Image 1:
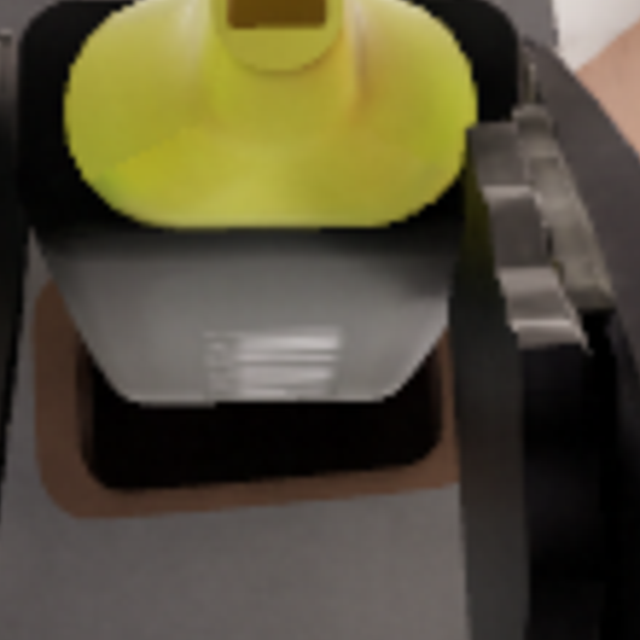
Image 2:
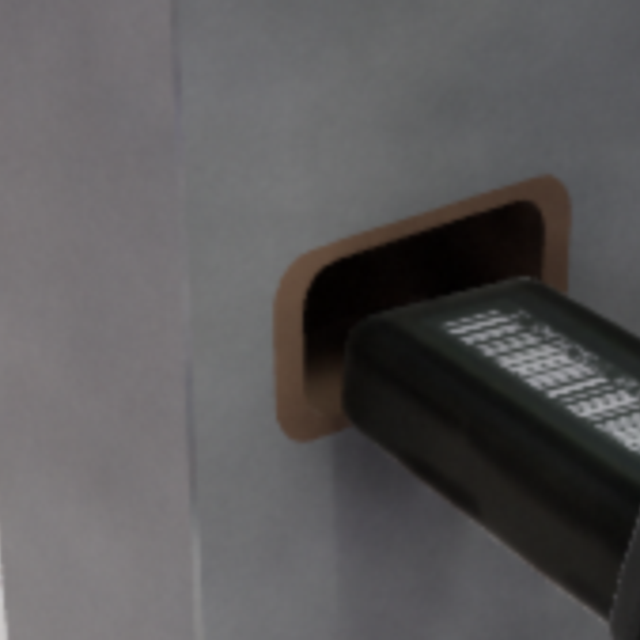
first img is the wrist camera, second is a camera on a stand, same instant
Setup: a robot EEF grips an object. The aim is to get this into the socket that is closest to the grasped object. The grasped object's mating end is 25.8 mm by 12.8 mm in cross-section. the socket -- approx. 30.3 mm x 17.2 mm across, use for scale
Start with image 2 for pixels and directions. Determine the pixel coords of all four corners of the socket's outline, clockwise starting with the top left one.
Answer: [302, 270], [545, 190], [540, 340], [304, 426]
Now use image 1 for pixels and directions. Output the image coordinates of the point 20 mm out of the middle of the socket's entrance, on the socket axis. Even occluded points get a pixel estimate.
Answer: [254, 336]
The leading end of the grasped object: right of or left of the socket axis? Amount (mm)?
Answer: 0.0 mm
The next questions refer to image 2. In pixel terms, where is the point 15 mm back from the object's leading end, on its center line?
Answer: [525, 405]
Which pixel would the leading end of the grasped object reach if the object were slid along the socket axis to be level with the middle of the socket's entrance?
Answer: [423, 337]
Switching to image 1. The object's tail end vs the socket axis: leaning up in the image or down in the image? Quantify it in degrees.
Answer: 0°
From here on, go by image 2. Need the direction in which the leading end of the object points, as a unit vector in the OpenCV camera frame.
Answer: [-0.61, -0.46, 0.65]
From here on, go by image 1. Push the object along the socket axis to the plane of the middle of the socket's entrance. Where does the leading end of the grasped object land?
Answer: [259, 333]
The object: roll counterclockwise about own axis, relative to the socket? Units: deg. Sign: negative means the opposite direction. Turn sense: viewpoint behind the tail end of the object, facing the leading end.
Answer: -4
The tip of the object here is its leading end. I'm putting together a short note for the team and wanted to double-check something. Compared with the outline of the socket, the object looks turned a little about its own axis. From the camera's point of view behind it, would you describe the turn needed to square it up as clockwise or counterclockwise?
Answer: Counterclockwise
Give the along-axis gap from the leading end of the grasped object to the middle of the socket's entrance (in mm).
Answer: 1.6
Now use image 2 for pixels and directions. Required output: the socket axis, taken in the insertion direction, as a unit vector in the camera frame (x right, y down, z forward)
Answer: [-0.63, -0.45, 0.64]
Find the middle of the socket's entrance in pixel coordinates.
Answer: [426, 307]
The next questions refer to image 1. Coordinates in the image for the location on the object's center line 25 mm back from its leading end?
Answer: [262, 274]
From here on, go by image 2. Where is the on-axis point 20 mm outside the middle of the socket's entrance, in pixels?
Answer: [554, 386]
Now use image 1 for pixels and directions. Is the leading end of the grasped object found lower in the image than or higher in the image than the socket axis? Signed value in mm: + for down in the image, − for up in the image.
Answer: -3.4
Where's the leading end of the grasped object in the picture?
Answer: [259, 330]
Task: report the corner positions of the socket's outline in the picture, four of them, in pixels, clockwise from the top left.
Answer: [71, 286], [429, 255], [449, 463], [81, 497]
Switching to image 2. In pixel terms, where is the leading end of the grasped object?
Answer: [433, 343]
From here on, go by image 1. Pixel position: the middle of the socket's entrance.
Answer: [258, 374]
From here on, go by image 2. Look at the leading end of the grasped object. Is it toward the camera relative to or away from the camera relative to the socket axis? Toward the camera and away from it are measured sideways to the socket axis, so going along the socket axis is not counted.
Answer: Away
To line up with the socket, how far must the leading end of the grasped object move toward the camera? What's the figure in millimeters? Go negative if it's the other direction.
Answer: +1.9
